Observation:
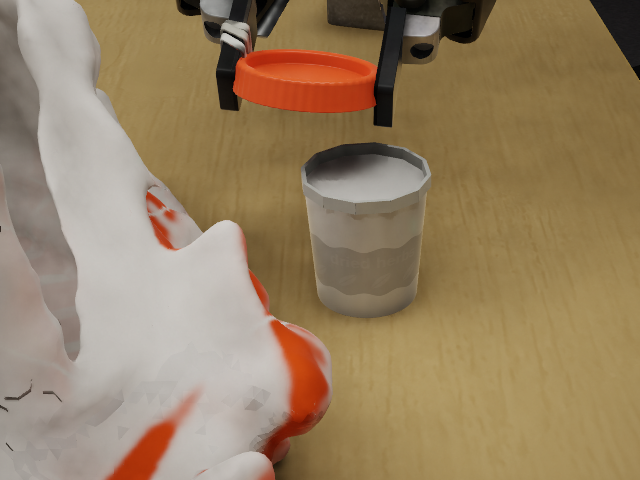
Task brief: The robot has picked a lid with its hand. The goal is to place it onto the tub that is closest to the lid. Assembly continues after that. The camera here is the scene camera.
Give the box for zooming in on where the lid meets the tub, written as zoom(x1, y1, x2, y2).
zoom(80, 0, 450, 370)
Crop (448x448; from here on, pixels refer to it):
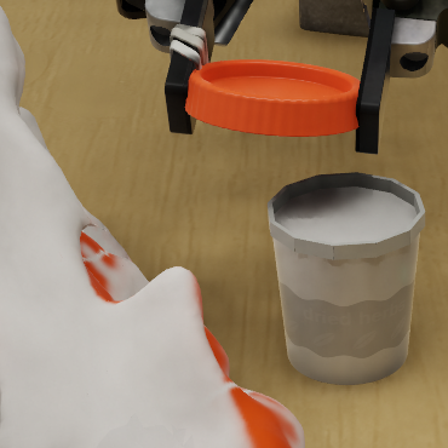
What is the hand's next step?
Tilt the lid's top 6 degrees left and 10 degrees towards the camera, pivoting on its leading end. Shift the lid 19.7 mm right and 14.8 mm towards the camera. Then guide it straight on.
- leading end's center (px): [274, 113]
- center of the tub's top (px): [345, 207]
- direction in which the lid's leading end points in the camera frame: [-0.08, 0.93, 0.35]
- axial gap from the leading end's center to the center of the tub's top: 23.2 mm
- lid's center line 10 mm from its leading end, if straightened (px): [273, 81]
